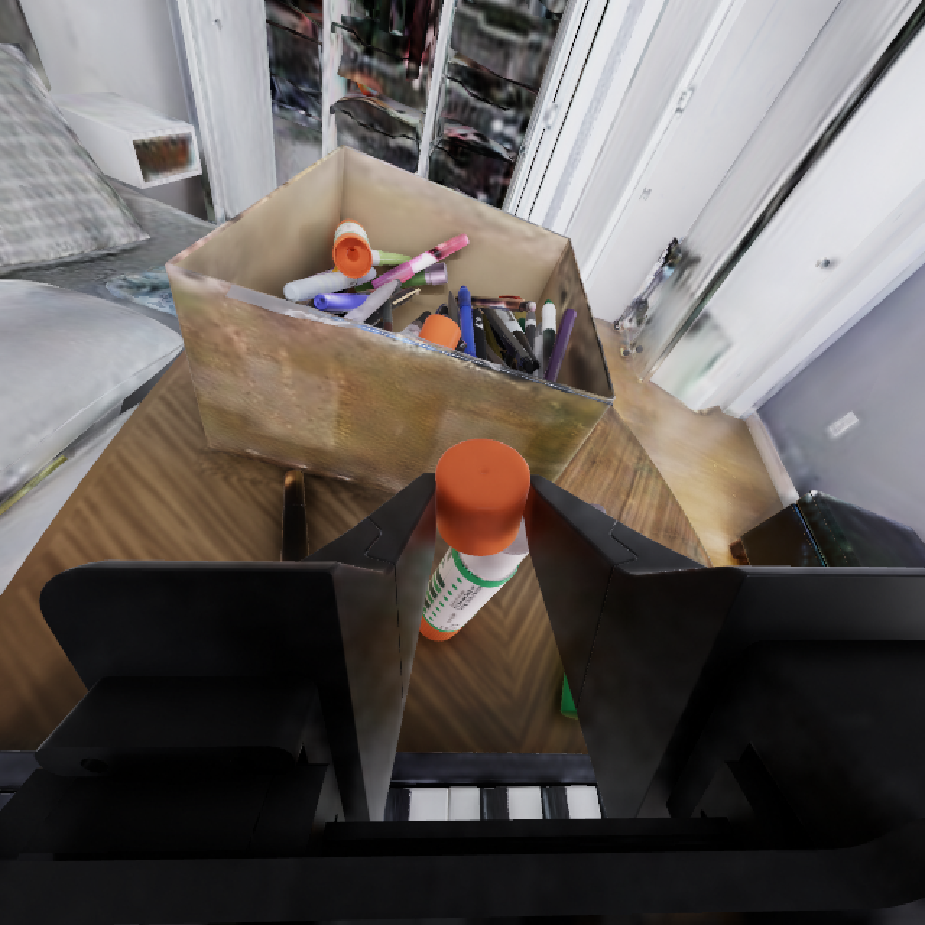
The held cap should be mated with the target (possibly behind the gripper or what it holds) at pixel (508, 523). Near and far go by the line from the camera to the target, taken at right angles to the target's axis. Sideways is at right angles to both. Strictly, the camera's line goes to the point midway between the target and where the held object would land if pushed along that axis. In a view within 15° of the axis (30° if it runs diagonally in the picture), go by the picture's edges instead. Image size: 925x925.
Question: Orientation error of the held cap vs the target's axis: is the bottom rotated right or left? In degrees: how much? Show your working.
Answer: Bottom at [478, 518]
20 mm back along its center line: [482, 477]
If it were straight, that would be at [502, 481]
The difference has a component of 17.8 px left
At about 3.7 px/mm, that's 17.8 / 3.7 = 4.8 mm
Its tail end leans asin(4.8 / 20) = 14° that way, so its bottom points right
So: Right, 14 deg
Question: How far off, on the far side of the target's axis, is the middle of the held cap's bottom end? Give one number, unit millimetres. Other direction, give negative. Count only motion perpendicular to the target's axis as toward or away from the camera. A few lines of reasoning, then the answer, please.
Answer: Bottom at [478, 518], target at [508, 523]
Gap along the axis ≈ 7.3 mm
Pushed straight on, it lands at [470, 530]
Its miss has a component of 27.1 px towards the camera
Scale that way ≈ 2.43 px/mm
Offset = 27.1 / 2.43 = 11.2 mm
So: -11.2
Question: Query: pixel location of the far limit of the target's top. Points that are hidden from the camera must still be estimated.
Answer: [522, 502]
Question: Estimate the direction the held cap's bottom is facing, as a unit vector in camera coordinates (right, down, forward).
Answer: [-0.03, 0.67, 0.75]
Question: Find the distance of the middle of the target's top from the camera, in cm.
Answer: 13.2 cm
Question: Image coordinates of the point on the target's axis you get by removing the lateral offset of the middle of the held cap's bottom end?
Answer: [516, 512]
